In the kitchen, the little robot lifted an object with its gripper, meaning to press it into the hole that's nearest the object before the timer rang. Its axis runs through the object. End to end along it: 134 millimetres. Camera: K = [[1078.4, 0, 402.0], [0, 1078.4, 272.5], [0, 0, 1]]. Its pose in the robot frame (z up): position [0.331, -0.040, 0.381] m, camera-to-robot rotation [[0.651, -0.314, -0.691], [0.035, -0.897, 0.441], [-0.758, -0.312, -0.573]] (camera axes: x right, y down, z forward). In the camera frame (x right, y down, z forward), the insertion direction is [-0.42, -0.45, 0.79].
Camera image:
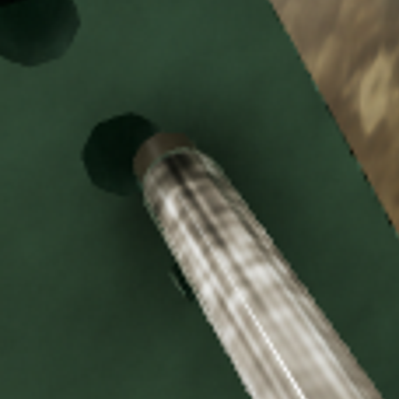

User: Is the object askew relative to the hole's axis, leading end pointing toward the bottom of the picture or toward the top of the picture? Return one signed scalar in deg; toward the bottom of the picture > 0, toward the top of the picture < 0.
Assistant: -12

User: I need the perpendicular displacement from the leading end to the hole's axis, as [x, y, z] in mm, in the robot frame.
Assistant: [-1.6, -1.5, 3.8]

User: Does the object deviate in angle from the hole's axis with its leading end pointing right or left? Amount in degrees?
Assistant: Left, 4°

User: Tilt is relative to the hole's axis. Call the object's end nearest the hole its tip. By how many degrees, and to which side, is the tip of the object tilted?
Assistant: 4° to the left

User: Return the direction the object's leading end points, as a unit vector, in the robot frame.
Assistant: [-0.57, 0.80, 0.17]

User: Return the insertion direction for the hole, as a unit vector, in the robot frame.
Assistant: [-0.68, 0.74, 0.00]
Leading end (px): [162, 154]
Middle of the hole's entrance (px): [127, 155]
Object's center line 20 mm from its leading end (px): [218, 243]
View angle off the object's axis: 37°
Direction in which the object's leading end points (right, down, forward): [-0.47, -0.60, 0.65]
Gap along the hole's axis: 1.1 mm
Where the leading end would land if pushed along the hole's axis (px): [160, 151]
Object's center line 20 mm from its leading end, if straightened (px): [204, 217]
